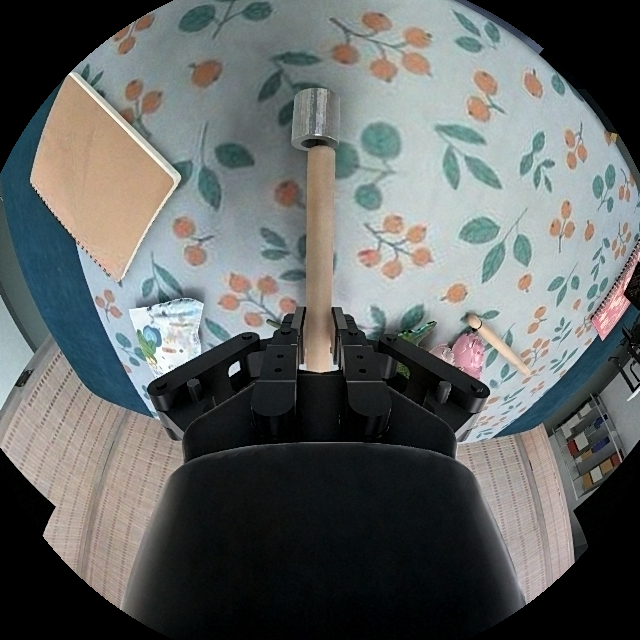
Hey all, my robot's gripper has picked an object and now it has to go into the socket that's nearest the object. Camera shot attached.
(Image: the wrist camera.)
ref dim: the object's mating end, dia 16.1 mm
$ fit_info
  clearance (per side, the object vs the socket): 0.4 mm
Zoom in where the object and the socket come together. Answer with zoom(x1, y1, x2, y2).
zoom(260, 110, 380, 230)
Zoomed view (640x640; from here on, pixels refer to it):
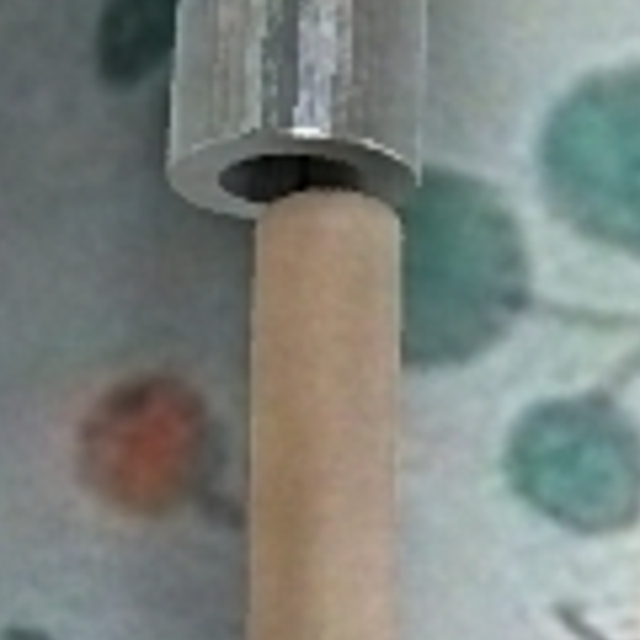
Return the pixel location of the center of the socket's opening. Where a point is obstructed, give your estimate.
(293, 181)
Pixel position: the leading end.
(329, 196)
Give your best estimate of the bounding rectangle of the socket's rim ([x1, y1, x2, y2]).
[217, 153, 370, 207]
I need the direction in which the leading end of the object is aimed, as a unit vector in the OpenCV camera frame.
[0.02, -0.93, -0.37]
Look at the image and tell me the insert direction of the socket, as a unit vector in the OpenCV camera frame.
[0.04, -0.94, -0.33]
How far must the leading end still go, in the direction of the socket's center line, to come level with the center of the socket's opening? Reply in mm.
2 mm
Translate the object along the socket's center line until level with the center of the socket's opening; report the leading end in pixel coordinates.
(329, 182)
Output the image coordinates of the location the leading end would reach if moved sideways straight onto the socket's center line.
(293, 196)
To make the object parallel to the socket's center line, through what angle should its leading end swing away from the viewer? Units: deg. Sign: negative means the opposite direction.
3
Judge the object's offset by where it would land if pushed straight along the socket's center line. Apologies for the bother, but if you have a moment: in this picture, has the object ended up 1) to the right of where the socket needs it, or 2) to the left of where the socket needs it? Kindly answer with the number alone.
1
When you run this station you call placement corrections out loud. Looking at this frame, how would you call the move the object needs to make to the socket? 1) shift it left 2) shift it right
1
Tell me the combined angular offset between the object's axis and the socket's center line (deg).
3
